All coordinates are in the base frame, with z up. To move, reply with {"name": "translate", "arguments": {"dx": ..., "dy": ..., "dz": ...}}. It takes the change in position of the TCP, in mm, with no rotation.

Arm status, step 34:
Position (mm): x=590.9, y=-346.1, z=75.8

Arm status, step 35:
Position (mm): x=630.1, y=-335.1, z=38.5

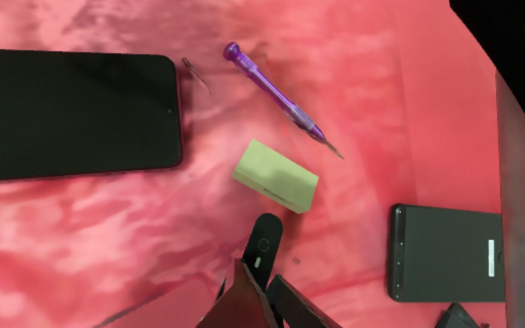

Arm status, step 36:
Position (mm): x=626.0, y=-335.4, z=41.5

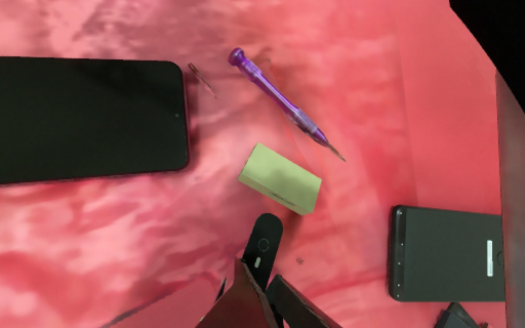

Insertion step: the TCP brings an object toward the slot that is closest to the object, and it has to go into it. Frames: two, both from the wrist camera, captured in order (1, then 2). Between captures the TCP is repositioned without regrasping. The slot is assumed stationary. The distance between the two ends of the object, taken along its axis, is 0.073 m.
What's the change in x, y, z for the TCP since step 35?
x=-4.1, y=-0.3, z=3.0

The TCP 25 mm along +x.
{"name": "translate", "arguments": {"dx": 25.0, "dy": 0.0, "dz": 0.0}}
